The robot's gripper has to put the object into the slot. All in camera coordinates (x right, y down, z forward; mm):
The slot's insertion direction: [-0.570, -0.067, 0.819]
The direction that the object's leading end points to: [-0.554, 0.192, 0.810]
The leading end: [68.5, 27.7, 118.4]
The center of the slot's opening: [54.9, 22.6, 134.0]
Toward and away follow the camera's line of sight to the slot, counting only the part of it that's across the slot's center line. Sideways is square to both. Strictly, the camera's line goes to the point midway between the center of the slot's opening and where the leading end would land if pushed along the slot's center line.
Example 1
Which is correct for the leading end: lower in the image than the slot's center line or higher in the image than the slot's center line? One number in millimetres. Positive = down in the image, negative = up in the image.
3.1
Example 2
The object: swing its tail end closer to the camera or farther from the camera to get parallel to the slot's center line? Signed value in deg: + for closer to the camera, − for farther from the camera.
-4
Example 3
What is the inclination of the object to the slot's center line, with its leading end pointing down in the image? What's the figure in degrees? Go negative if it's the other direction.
14
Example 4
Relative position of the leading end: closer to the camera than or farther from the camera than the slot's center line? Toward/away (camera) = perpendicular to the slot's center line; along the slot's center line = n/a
farther
